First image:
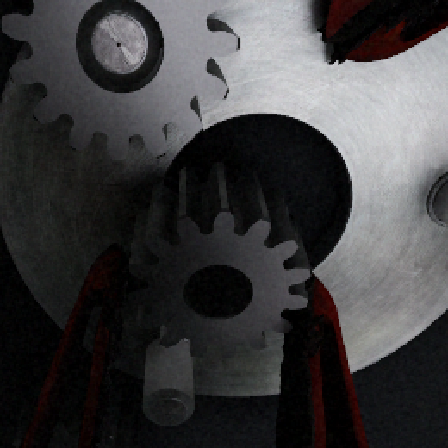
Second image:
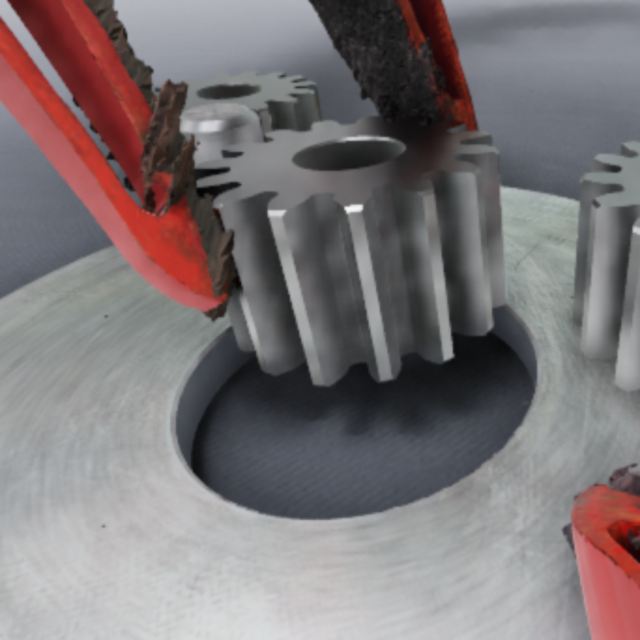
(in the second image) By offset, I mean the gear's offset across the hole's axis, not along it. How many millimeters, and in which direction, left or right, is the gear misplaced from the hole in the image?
3.0 mm, right

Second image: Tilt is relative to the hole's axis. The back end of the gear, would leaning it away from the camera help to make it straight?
No

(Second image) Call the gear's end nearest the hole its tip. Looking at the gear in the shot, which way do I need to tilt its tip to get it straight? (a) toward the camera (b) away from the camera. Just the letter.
b

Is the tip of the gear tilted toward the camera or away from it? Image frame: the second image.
toward

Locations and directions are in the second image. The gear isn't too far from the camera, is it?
Yes, it is.

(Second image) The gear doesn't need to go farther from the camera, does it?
No, it doesn't.

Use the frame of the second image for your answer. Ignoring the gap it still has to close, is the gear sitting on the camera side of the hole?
No

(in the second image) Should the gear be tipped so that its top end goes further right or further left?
right

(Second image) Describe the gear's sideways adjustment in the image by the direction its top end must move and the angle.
Right, 2°

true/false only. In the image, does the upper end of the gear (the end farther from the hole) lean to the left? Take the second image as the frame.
true
